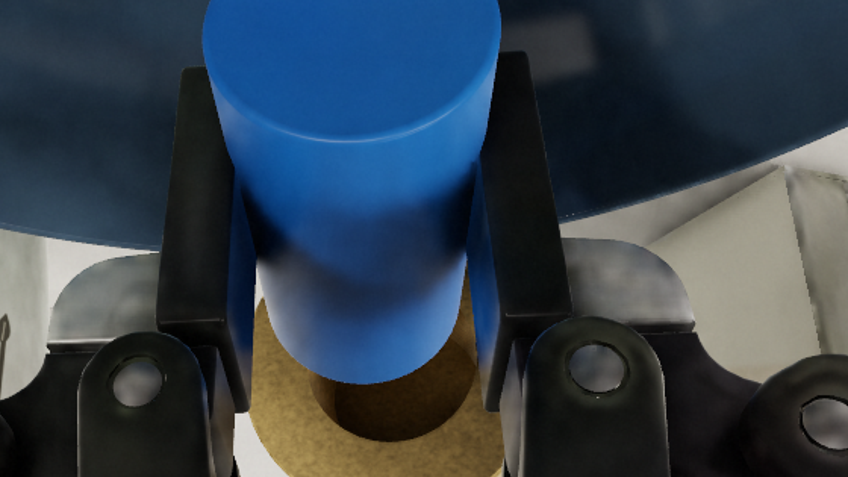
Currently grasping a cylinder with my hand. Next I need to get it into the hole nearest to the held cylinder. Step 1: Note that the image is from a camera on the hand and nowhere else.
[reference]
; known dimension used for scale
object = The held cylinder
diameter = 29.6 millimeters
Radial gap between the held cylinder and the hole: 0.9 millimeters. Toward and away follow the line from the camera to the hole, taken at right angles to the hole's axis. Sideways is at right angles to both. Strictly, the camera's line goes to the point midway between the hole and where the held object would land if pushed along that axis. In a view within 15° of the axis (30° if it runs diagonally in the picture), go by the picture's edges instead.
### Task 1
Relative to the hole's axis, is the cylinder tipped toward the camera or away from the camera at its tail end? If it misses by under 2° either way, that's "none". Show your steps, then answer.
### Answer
Leading end at (362, 296)
50 mm back along its center line: (352, 87)
If it were straight, that would be at (290, 135)
The difference has a component of 21.6 px away from the camera
At about 7.88 px/mm, that's 21.6 / 7.88 = 2.7 mm
Its tail end leans asin(2.7 / 50) = 3° that way, so its leading end points toward the camera
Answer: Away
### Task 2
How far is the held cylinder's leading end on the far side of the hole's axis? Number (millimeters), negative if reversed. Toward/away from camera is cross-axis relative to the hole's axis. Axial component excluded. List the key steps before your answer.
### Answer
Leading end at (362, 296), hole at (390, 357)
Gap along the axis ≈ 31.9 mm
Pushed straight in, it lands at (389, 355)
Its miss has a component of 2.4 px away from the camera
Scale that way ≈ 5.17 px/mm
Offset = 2.4 / 5.17 = 0.5 mm
Answer: 0.5
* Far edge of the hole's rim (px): (358, 286)
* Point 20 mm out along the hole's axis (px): (374, 323)
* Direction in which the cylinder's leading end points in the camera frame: [0.09, 0.46, 0.88]
